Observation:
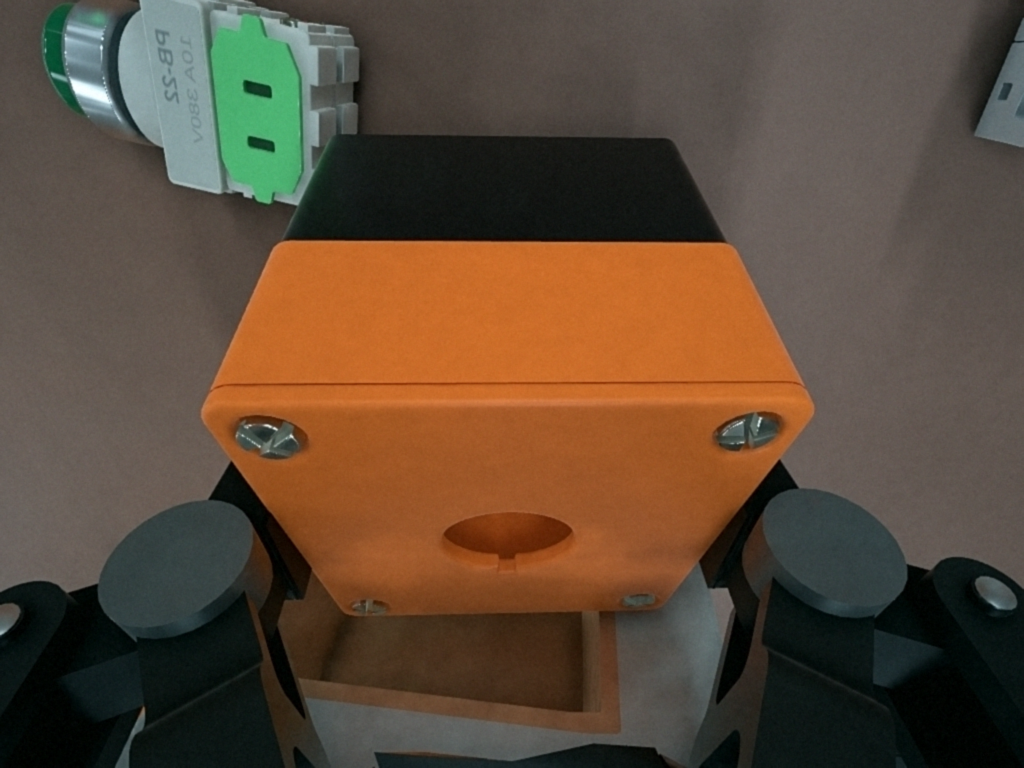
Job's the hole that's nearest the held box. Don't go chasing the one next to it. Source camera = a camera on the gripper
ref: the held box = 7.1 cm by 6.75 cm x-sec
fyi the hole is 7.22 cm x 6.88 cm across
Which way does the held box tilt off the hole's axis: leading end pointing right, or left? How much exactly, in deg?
Right, 1°

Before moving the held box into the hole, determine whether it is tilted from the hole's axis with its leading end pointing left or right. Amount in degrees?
Right, 1°

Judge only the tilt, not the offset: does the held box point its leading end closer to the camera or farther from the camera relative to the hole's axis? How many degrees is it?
Farther, 17°

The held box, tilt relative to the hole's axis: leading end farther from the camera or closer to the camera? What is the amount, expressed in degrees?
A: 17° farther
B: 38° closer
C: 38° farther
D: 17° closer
A

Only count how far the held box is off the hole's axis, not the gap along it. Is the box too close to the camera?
No.

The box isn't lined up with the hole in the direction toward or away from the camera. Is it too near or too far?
Too far

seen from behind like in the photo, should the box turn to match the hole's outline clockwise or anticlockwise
clockwise

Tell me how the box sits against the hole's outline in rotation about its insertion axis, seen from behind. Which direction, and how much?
Counterclockwise, 9 degrees

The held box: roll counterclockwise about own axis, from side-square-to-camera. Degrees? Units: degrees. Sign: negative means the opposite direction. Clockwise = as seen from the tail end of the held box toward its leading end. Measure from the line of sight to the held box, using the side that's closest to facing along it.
2

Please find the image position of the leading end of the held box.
(502, 482)

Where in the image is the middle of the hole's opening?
(453, 552)

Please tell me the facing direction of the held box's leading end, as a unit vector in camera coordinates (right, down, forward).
[-0.03, 0.64, 0.77]

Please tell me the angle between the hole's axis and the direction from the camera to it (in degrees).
39°

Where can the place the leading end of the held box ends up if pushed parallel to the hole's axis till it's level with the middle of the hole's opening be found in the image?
(502, 509)
